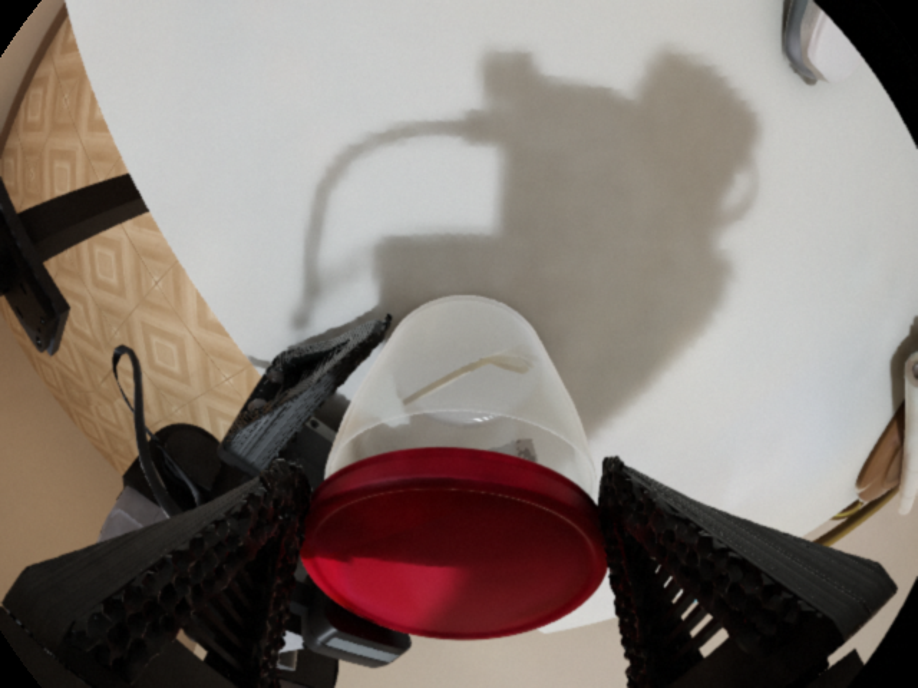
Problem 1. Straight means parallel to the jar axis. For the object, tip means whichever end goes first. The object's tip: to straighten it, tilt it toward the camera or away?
Toward, by 8°.
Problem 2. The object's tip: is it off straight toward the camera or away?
Away, by 8°.
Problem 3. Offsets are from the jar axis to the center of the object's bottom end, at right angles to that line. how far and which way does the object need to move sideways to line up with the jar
1.5 mm right
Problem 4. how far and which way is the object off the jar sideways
1.5 mm left
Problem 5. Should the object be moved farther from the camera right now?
No
